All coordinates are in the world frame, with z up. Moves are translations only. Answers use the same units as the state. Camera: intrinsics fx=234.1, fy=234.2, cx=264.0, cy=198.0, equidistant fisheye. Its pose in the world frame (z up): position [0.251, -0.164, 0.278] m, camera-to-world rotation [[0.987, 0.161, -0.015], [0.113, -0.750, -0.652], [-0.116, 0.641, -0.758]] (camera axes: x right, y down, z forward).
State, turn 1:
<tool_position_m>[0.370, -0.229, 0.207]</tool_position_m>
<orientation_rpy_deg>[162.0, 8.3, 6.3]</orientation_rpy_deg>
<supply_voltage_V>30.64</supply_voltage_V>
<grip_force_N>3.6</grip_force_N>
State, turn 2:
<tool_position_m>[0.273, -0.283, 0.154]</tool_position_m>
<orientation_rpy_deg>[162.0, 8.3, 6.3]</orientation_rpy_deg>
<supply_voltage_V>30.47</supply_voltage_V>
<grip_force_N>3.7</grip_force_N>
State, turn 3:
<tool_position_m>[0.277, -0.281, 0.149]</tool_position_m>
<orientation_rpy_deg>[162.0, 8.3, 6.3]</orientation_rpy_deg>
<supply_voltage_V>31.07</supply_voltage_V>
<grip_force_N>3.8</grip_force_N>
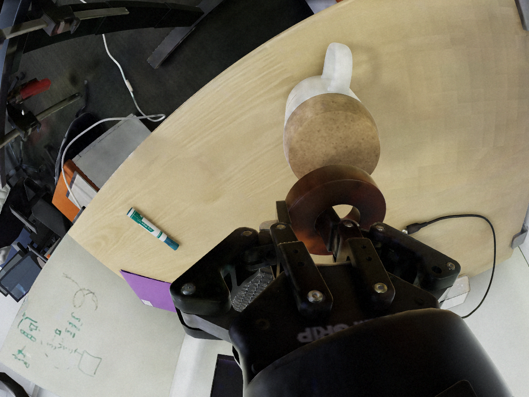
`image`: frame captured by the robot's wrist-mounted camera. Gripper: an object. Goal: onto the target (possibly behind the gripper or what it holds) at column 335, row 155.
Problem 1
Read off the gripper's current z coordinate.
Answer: 0.149

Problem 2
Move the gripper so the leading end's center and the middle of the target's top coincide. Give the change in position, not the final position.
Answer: [-0.002, 0.028, -0.028]

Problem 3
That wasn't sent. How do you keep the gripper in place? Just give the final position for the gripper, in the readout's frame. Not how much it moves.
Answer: [0.277, -0.281, 0.149]

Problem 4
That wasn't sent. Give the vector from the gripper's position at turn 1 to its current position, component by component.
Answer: [-0.093, -0.052, -0.058]
